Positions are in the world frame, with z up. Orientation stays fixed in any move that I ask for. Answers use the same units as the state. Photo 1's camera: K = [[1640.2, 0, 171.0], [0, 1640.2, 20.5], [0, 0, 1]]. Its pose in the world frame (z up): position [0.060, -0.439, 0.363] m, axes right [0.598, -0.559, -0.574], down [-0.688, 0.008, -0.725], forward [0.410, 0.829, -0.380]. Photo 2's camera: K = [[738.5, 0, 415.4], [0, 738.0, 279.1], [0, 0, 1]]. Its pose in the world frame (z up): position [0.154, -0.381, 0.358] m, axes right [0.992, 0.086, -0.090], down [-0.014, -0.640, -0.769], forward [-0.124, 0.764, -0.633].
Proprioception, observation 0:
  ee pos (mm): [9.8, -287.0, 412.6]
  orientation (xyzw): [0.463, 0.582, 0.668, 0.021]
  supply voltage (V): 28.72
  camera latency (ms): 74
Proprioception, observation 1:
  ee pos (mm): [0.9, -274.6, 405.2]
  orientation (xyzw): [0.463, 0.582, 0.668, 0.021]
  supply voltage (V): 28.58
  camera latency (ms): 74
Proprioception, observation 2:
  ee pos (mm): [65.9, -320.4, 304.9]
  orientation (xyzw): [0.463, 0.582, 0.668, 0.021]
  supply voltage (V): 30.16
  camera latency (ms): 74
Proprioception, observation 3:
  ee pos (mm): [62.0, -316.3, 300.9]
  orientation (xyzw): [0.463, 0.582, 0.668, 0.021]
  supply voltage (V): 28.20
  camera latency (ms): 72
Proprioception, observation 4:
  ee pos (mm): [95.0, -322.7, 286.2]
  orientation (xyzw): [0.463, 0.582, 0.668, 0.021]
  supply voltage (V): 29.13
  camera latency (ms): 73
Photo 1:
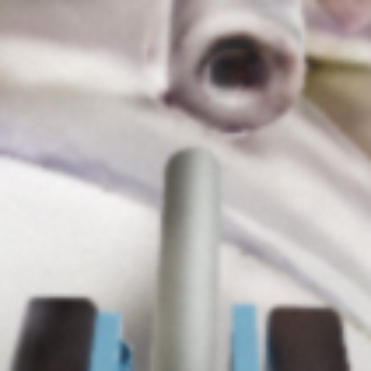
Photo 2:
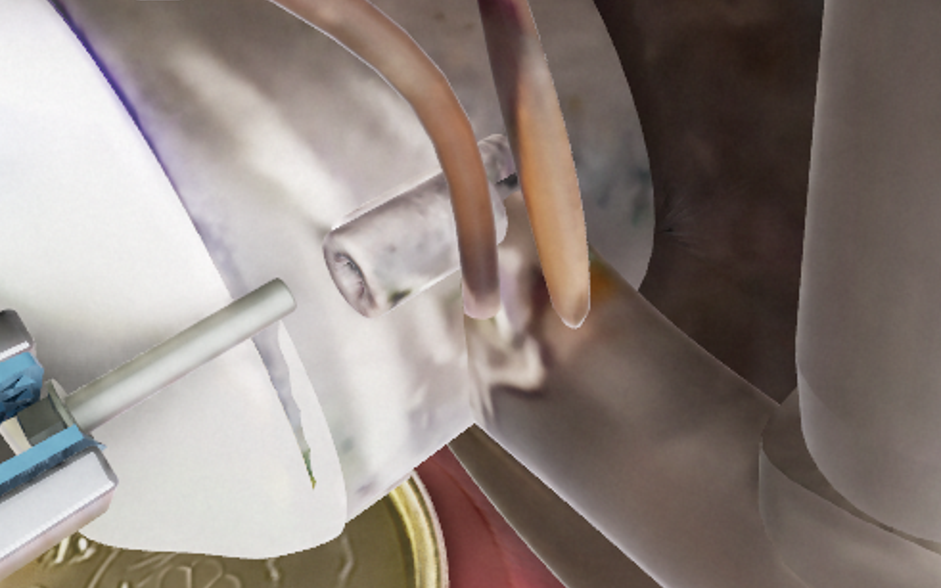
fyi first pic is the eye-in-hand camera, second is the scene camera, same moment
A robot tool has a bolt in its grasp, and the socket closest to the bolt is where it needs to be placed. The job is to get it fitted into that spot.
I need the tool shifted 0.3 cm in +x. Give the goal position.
[98.0, -322.7, 286.2]

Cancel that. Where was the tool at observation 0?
[9.8, -287.0, 412.6]

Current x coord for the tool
95.0

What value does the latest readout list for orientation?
[0.463, 0.582, 0.668, 0.021]
